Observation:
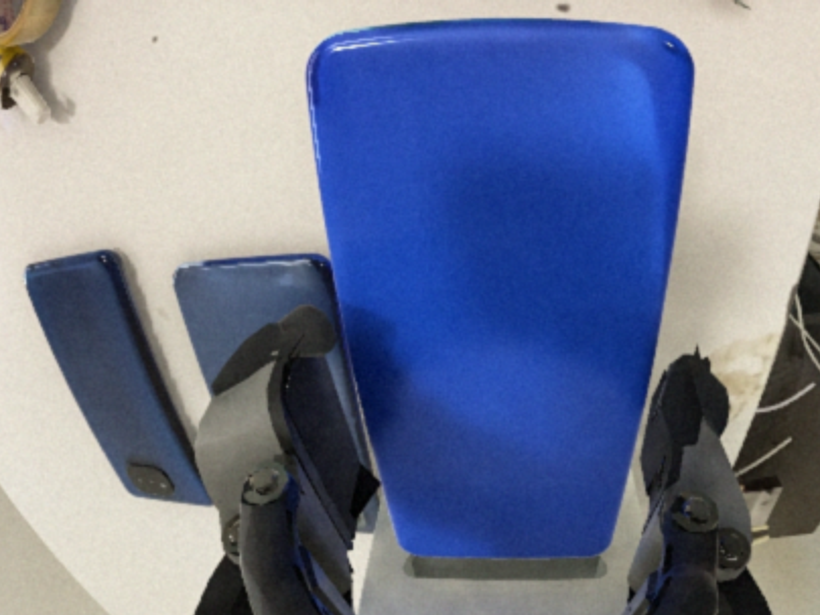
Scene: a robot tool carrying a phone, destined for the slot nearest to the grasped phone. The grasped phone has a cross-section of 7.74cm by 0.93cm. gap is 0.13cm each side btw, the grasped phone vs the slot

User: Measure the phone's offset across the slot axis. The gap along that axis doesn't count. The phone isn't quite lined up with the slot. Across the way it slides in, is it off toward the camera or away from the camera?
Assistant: toward

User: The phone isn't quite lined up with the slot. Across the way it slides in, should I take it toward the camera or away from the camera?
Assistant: away

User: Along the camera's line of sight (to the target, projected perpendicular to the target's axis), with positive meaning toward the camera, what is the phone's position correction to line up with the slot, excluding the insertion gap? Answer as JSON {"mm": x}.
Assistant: {"mm": -2}
